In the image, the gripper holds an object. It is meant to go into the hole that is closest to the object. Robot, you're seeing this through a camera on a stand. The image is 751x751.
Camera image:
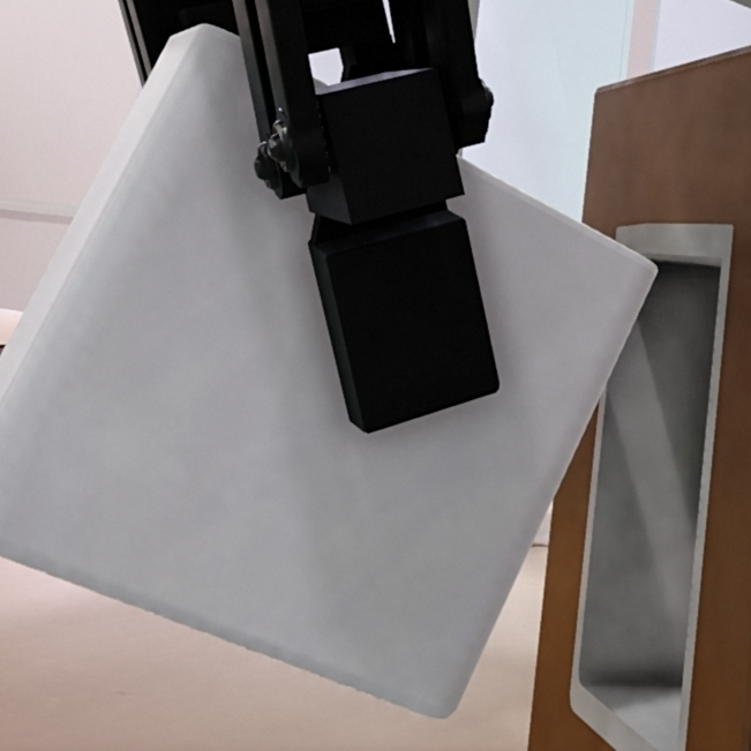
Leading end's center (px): (520, 467)
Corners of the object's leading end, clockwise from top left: (571, 251), (668, 271), (458, 728), (387, 644)
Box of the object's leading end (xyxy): [387, 251, 668, 728]
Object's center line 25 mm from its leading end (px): (342, 384)
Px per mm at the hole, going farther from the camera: 3.3
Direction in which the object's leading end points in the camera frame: [0.82, 0.45, 0.35]
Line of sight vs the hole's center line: 66.1 degrees
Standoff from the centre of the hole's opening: 15.3 mm
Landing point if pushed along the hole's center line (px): (636, 474)
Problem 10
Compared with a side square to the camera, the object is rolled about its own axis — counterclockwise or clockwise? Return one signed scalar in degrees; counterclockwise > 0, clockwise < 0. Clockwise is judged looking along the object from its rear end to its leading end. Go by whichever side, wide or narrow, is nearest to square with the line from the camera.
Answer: -2.6
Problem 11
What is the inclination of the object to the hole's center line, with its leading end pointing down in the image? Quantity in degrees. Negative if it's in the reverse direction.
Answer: 18.5
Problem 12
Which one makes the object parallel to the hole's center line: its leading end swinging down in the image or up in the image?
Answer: Up
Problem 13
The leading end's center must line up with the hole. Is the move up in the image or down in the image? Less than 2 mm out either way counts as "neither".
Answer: neither
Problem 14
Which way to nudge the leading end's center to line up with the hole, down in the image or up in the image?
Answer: Down
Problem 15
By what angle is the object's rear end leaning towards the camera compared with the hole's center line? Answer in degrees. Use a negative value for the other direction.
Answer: 8.3
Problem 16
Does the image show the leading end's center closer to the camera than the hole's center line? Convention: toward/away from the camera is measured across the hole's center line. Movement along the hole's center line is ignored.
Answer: No
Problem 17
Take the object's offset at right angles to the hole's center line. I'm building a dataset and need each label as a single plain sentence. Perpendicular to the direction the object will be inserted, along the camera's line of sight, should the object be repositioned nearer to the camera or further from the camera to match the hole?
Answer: It should be repositioned nearer to the camera.
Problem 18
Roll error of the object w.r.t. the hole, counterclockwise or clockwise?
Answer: Clockwise
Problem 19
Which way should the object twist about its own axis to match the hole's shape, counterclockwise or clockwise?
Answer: Counterclockwise
